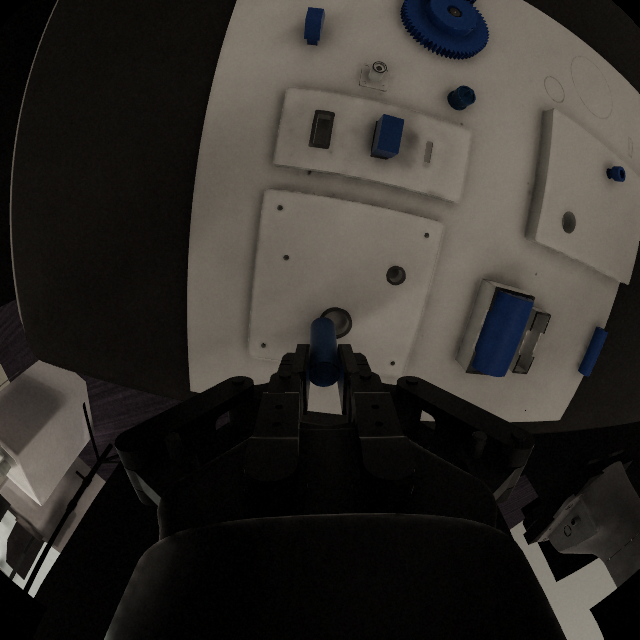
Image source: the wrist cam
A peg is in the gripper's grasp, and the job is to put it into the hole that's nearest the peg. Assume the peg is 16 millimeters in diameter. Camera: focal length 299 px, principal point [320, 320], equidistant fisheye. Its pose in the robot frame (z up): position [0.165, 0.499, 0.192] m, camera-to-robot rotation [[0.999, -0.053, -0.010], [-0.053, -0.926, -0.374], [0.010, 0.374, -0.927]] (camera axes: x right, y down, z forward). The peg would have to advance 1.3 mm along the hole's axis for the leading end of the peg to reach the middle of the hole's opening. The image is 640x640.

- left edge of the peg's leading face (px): [310, 328]

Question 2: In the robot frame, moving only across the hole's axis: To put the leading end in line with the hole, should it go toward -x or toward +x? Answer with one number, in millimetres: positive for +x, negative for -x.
8.3

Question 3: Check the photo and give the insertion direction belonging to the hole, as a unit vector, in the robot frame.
[0.00, 0.00, -1.00]
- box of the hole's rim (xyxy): [322, 311, 348, 335]

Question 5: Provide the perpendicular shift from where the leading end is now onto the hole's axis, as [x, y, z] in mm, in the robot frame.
[8.3, 1.9, 0.0]
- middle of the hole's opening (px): [335, 323]
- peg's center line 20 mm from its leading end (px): [323, 344]

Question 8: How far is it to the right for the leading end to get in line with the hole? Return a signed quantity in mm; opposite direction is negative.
8.4

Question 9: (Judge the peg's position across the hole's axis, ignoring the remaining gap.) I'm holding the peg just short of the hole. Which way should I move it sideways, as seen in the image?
Right.
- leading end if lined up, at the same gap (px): [335, 324]
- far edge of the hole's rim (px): [336, 335]
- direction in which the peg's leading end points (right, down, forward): [0.00, -0.45, 0.89]
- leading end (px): [322, 327]

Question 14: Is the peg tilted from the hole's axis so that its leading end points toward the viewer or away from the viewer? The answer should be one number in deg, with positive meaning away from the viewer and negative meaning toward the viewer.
-5

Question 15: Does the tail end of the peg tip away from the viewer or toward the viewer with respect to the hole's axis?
away
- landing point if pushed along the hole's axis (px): [322, 327]
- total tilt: 5°
